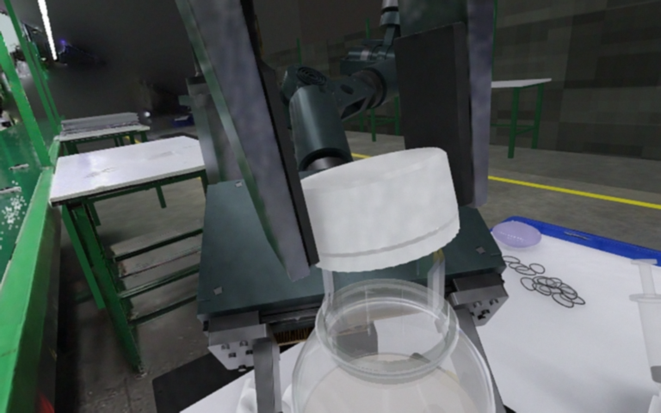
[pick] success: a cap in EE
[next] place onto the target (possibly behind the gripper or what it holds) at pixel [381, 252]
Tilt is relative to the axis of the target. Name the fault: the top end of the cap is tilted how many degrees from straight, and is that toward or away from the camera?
7 degrees away from the camera

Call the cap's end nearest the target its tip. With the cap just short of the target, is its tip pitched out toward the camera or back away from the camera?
Out toward the camera

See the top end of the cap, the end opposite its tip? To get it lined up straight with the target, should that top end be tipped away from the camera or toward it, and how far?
Toward the camera, 7 degrees.

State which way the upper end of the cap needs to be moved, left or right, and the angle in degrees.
Right, 10 degrees

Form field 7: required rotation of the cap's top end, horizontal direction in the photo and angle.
Right, 10°

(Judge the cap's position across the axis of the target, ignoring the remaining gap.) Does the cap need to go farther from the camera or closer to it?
Farther from the camera, by 4.4 mm.

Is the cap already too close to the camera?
Yes

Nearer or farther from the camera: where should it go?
farther
